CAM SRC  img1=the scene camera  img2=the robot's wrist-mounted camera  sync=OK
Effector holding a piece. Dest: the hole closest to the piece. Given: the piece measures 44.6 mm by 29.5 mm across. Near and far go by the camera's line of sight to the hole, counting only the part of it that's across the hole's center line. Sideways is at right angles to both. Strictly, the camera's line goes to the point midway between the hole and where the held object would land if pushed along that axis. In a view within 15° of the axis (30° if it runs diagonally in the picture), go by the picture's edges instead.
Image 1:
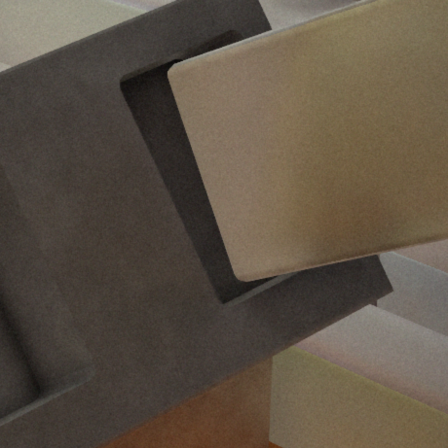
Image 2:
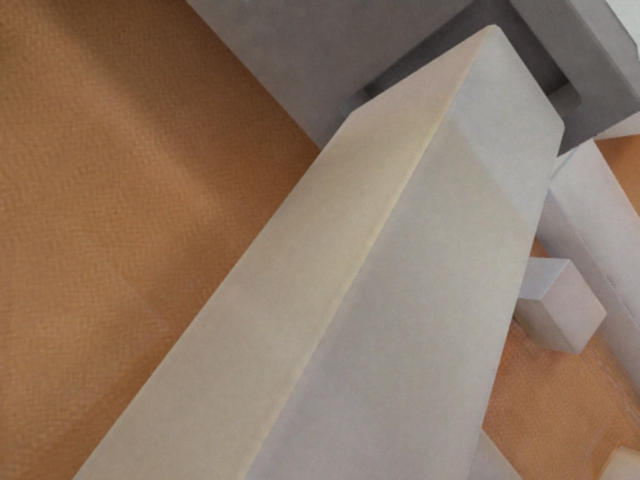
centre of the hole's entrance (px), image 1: [231, 166]
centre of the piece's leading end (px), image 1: [251, 156]
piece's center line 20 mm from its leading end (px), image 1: [317, 138]
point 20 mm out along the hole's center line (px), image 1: [293, 137]
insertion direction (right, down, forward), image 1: [-0.55, 0.24, 0.80]
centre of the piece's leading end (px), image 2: [452, 118]
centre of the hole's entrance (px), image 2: [453, 105]
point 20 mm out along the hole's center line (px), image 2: [440, 143]
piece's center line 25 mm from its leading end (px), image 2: [423, 173]
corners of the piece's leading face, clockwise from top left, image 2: [349, 112], [496, 18], [568, 124], [416, 198]
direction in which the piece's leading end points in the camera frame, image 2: [0.38, -0.59, 0.71]
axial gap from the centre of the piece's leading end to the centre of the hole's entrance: 5.7 mm
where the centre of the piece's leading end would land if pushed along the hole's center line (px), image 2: [455, 108]
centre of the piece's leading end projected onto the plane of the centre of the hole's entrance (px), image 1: [234, 164]

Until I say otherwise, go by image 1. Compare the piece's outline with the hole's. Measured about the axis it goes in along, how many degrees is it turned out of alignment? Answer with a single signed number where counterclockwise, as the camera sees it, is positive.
-3 degrees

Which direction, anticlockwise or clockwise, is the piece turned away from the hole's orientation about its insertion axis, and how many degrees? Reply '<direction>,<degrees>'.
clockwise,3

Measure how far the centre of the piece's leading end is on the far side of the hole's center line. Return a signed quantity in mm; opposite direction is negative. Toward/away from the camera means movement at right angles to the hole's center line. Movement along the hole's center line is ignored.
0.8

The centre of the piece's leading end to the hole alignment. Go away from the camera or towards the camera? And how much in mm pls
0.8 mm towards

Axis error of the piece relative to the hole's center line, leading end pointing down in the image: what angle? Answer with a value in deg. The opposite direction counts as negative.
-6

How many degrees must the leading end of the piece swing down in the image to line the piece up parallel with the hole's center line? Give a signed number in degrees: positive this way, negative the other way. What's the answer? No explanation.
6
